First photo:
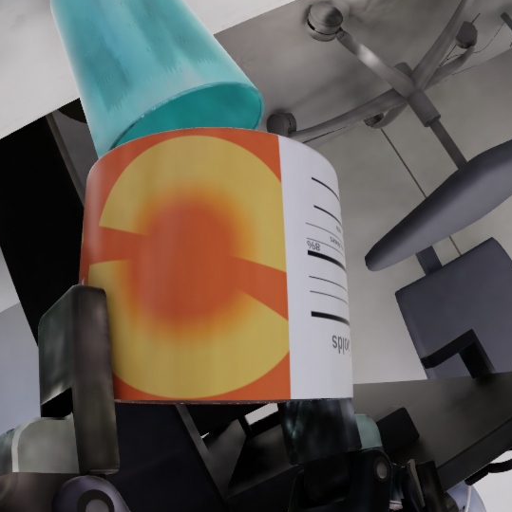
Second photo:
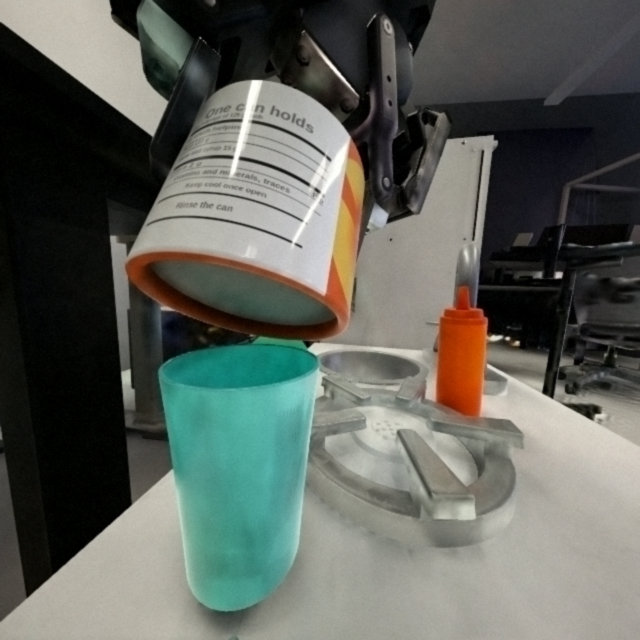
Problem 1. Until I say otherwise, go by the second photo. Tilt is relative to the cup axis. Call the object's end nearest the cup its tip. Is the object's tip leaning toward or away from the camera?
It's leaning toward the camera.

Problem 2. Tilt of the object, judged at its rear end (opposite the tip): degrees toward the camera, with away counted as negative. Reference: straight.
-22°

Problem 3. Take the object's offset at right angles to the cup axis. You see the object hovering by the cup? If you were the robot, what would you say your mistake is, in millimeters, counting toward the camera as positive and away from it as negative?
+0.6 mm

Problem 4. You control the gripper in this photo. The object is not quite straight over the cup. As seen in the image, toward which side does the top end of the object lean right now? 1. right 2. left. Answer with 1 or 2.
1
